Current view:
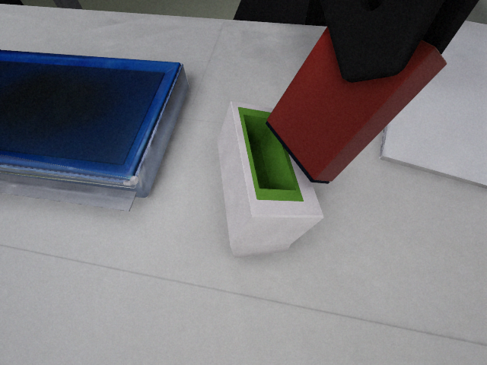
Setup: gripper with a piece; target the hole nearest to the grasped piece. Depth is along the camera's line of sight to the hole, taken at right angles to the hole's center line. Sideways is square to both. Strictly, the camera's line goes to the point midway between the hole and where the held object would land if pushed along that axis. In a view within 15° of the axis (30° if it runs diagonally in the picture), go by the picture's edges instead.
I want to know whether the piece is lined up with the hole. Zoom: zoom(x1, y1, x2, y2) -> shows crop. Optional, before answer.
zoom(200, 50, 390, 240)
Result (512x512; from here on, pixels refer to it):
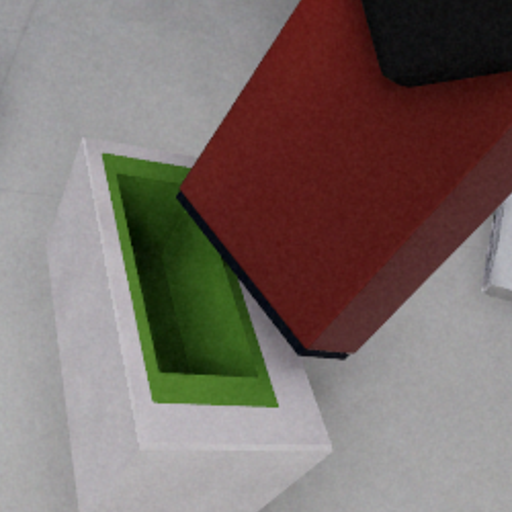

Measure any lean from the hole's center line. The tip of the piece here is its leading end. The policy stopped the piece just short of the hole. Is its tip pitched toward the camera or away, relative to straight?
Its tip is pitched toward the camera.

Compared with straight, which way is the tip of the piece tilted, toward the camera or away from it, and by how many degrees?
Toward the camera, 18°

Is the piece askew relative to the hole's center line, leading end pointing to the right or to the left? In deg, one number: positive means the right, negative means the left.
-3

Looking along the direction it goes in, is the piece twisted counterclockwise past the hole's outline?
Yes.

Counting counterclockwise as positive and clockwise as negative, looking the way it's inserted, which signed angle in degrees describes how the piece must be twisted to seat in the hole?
-12°
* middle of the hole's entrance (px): (181, 267)
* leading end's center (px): (254, 273)
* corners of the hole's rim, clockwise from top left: (115, 173), (198, 186), (258, 378), (159, 372)
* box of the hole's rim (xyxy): [115, 173, 258, 378]
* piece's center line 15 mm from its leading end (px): (328, 180)
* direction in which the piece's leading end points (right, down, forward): [-0.49, 0.69, 0.54]
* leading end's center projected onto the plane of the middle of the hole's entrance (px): (238, 295)
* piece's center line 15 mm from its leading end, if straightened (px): (315, 188)
